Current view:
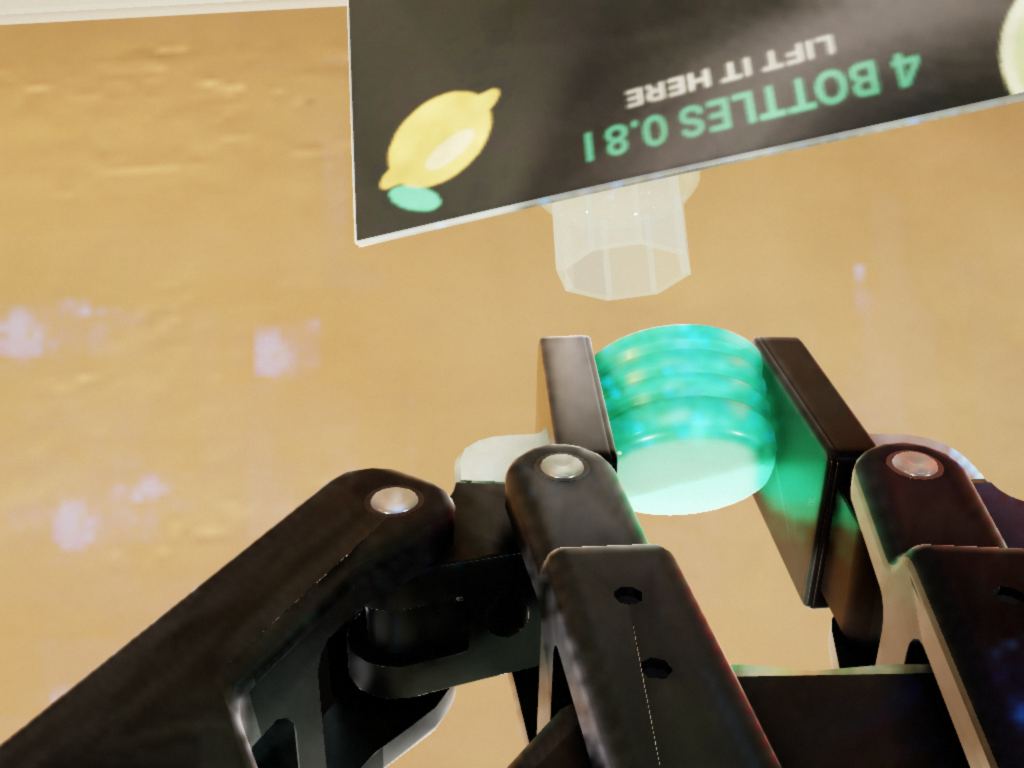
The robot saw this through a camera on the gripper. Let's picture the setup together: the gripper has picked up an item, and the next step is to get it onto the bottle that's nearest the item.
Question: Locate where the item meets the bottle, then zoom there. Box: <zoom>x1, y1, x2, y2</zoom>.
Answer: <zoom>490, 100, 910, 520</zoom>
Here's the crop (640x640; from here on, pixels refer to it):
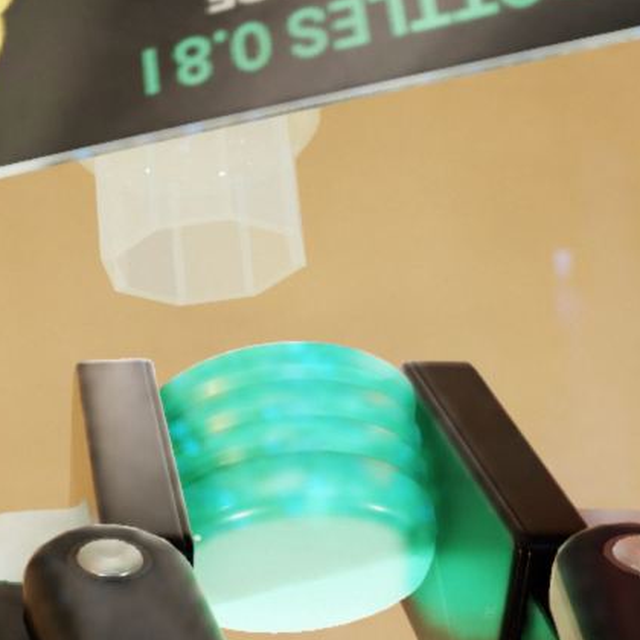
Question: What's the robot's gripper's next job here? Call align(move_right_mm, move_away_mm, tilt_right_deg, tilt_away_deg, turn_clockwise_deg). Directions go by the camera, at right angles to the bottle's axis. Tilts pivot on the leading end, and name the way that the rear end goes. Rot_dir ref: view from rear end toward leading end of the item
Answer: align(-5.5, 1.7, -1, 11, 0)
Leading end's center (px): [276, 415]
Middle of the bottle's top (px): [204, 261]
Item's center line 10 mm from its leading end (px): [288, 508]
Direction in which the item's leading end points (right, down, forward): [-0.03, -0.85, 0.53]
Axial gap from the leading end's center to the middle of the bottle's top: 17.3 mm
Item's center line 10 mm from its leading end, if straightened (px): [286, 517]
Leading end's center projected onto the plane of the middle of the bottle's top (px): [260, 248]
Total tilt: 11°
